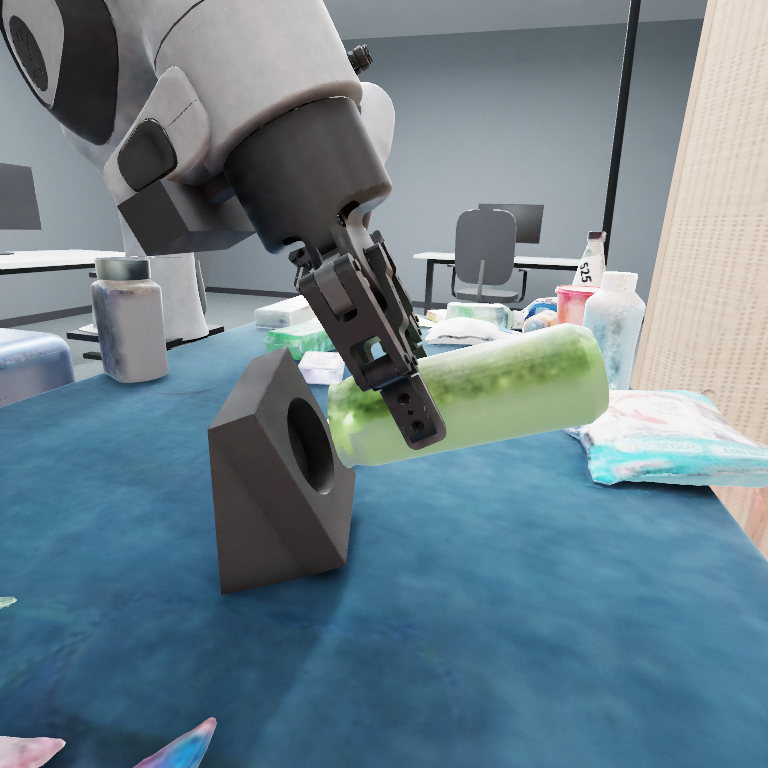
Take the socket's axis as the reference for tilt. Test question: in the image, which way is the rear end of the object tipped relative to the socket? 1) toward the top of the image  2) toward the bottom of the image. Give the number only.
2

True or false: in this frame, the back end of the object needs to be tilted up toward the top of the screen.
True

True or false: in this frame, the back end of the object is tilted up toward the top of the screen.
False

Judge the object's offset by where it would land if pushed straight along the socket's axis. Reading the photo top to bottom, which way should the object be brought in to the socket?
Toward the bottom

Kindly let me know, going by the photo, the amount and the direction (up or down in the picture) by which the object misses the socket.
Up, 6 mm

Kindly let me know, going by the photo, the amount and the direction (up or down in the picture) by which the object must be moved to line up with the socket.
Down, 6 mm
